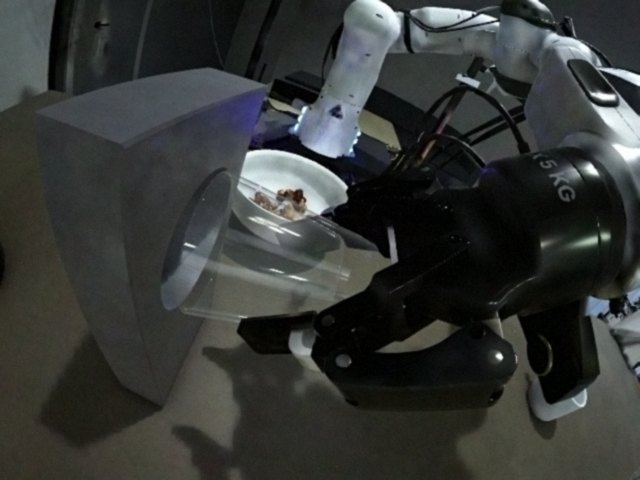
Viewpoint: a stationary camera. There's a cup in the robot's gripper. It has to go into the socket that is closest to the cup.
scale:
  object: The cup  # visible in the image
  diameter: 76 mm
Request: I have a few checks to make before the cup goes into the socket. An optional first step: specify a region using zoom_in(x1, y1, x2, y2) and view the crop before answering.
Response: zoom_in(110, 60, 430, 380)
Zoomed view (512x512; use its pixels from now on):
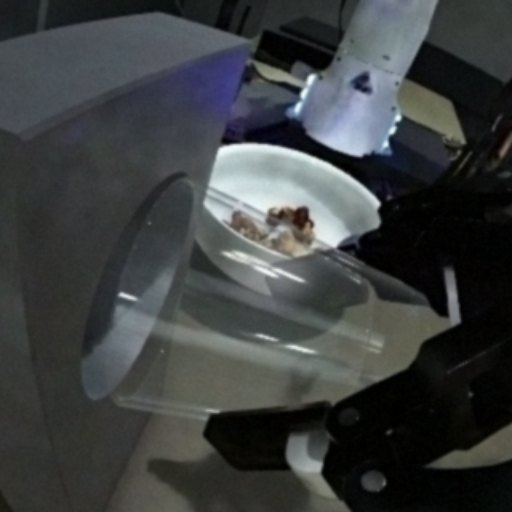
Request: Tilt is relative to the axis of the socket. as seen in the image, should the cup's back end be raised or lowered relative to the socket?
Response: it should be lowered.
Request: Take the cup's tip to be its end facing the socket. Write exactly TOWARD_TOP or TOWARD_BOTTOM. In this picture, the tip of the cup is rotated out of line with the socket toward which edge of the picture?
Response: TOWARD_BOTTOM
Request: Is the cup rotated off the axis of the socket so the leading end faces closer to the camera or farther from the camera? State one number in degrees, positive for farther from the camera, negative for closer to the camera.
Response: 1.2
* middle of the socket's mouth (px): (142, 287)
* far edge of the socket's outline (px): (165, 297)
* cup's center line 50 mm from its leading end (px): (304, 337)
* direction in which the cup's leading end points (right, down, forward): [-0.95, -0.29, -0.12]
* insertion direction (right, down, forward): [-0.92, -0.38, -0.13]
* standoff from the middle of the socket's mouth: 5 mm
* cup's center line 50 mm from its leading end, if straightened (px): (299, 350)
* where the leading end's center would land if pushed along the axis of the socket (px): (143, 286)
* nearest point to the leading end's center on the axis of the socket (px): (155, 293)
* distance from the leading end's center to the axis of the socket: 1 mm
